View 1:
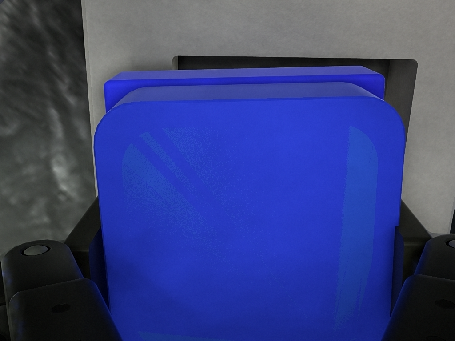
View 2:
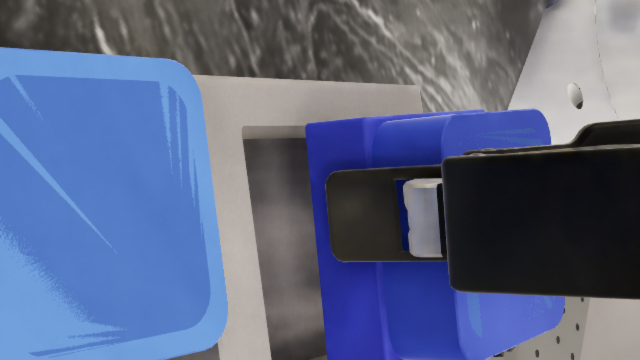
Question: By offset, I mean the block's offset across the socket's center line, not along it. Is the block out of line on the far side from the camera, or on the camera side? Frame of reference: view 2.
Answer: On the far side from the camera, 13.1 mm.
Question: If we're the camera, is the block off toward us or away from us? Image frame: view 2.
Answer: away from us
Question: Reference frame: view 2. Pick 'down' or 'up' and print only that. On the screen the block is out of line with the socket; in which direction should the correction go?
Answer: down
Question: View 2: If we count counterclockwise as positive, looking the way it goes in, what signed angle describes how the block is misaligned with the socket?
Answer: 2°
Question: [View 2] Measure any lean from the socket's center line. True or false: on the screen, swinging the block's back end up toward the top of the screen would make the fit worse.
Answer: False
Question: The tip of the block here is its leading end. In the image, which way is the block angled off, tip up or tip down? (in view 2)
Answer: Tip up
